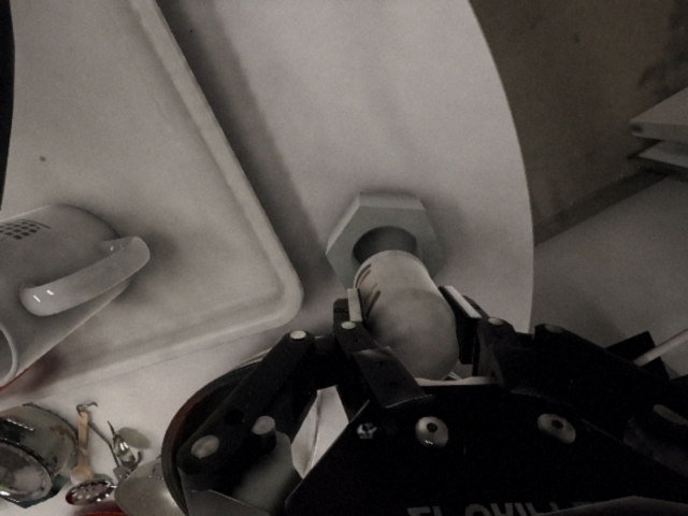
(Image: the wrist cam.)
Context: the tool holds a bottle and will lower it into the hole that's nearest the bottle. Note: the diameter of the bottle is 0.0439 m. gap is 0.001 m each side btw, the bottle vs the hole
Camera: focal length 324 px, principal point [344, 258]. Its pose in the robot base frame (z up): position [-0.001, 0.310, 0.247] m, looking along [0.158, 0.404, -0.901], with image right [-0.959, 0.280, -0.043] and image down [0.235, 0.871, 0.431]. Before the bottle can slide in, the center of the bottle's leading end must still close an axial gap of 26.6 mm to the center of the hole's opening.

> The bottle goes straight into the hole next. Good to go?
No. Tilt the bottle's rear end 6 degrees left and 7 degrees away from the camera, pivoting on its leading end. Shift the bottle 4 mm toward the camera. Then slide it straight in.

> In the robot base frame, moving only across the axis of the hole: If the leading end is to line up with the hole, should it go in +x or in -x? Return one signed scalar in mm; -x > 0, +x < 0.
0

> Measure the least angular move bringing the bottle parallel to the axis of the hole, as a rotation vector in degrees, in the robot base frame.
[-6, 6, 0]

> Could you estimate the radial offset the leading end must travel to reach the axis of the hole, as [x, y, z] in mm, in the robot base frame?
[-0.1, -4.3, 0.0]

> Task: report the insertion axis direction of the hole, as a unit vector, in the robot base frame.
[0.00, 0.00, -1.00]

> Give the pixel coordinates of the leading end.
[391, 286]

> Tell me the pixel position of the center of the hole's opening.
[386, 259]

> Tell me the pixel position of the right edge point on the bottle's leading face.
[428, 278]

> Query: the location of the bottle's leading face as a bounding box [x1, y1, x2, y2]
[353, 249, 429, 320]

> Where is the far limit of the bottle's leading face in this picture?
[397, 319]

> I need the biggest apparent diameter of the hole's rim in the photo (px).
72 px

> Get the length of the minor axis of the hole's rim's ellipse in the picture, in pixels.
63 px

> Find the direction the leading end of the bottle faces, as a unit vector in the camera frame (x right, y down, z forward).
[-0.03, -0.30, 0.95]

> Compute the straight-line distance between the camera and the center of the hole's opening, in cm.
21.1 cm

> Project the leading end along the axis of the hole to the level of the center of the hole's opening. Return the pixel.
[387, 265]

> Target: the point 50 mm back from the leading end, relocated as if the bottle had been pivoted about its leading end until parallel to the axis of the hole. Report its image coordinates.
[401, 344]
